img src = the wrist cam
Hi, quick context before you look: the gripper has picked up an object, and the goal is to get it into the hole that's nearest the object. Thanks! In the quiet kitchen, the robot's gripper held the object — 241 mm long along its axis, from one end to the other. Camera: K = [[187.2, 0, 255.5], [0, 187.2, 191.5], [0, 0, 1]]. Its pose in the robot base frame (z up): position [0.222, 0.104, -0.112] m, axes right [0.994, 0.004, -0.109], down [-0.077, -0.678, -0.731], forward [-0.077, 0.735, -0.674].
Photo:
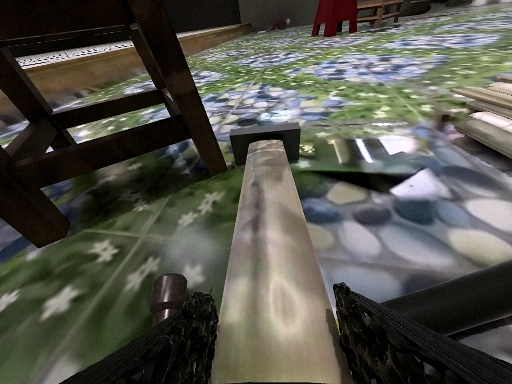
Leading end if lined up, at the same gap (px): [269, 147]
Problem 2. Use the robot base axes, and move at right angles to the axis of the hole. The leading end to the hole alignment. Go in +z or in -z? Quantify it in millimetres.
-z, 7.4 mm
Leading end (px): [265, 143]
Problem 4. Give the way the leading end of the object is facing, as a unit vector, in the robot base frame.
[0.00, 0.98, -0.19]
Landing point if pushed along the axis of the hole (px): [264, 132]
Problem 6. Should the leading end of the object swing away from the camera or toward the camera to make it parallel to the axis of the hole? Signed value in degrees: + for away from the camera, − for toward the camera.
-11.1
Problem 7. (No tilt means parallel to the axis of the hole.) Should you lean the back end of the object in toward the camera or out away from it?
away
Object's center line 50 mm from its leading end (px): [266, 156]
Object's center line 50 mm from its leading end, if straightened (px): [267, 163]
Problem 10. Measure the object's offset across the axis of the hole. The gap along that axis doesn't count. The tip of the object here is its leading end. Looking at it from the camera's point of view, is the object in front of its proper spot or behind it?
front
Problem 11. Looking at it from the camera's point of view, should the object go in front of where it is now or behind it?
behind
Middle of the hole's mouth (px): [268, 137]
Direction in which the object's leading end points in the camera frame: [0.03, -0.53, 0.85]
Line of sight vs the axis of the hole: 26.6°
